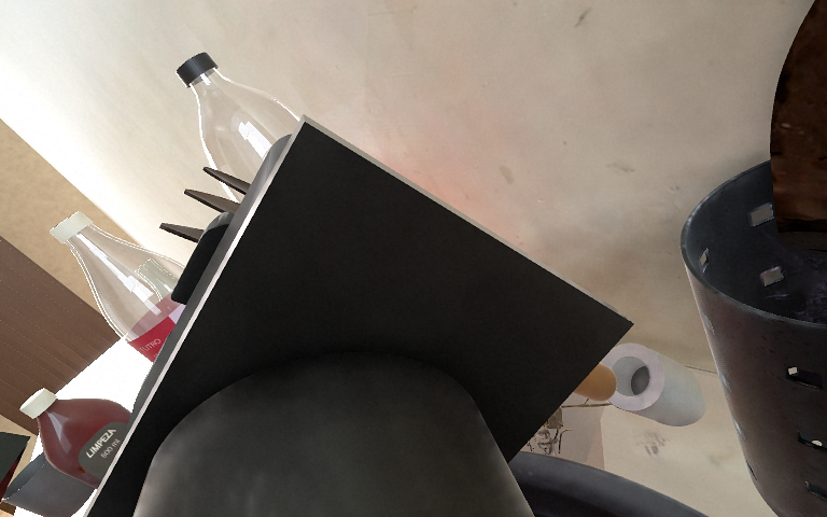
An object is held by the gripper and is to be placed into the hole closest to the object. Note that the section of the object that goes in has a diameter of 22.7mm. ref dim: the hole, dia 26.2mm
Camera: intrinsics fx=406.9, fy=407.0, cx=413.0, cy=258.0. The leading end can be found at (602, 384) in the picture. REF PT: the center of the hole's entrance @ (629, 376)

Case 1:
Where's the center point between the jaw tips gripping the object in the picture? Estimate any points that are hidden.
(307, 243)
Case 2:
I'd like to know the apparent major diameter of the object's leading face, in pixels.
35
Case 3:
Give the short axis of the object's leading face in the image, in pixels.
32
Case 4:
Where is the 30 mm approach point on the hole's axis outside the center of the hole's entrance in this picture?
(603, 365)
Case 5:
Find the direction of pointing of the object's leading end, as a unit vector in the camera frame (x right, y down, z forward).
[0.80, 0.40, 0.45]
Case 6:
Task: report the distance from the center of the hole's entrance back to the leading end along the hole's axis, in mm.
33.5
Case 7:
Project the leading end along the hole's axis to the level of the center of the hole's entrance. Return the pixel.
(631, 394)
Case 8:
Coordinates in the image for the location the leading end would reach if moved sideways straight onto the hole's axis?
(600, 364)
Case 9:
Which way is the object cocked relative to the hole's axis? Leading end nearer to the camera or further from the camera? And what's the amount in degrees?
2 degrees nearer
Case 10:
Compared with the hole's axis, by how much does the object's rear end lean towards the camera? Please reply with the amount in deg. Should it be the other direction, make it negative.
-2
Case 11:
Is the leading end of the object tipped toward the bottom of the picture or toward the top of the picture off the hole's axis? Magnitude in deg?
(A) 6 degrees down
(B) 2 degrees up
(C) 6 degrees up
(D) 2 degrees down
D
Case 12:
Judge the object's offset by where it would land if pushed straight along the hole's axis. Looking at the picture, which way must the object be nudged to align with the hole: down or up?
Up
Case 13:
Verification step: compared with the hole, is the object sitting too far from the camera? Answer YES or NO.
NO
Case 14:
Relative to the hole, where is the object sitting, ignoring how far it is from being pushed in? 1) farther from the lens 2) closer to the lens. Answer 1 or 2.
2
